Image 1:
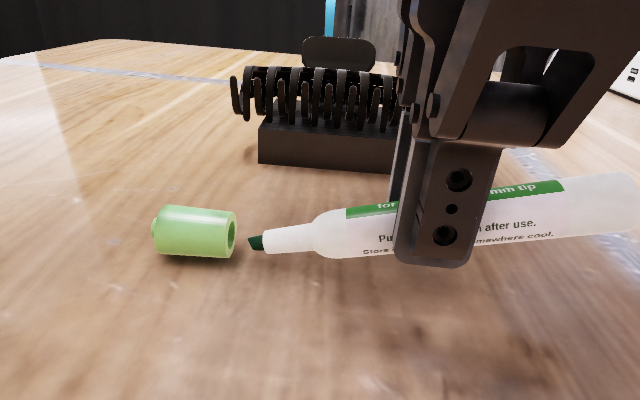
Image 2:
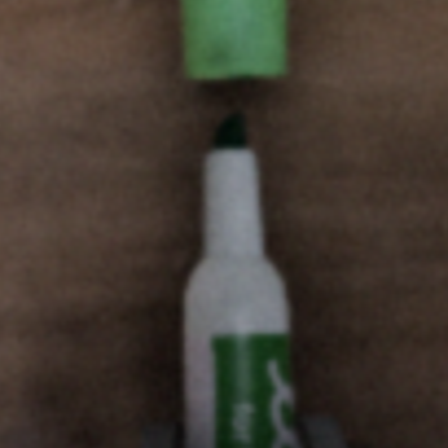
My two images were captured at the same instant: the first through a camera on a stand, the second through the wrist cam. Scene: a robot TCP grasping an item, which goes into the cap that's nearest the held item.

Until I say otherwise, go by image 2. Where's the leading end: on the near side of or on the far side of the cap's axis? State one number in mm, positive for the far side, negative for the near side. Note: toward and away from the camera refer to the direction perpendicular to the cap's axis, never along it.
1.9

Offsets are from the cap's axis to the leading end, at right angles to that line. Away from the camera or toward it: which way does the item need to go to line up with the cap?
toward
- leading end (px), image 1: (247, 242)
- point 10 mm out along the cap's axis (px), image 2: (238, 140)

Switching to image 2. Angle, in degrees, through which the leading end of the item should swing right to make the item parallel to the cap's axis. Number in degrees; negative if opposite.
0.1
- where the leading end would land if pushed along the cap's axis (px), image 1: (230, 240)
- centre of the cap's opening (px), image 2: (236, 77)
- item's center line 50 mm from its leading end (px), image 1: (395, 224)
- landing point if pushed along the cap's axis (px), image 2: (232, 77)
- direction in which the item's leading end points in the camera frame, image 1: [-0.98, 0.13, 0.14]
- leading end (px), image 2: (233, 112)

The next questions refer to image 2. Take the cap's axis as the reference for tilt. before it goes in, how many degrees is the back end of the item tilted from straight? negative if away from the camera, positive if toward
+13.9°
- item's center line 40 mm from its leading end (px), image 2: (243, 367)
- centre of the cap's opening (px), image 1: (231, 234)
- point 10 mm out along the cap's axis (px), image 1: (260, 237)
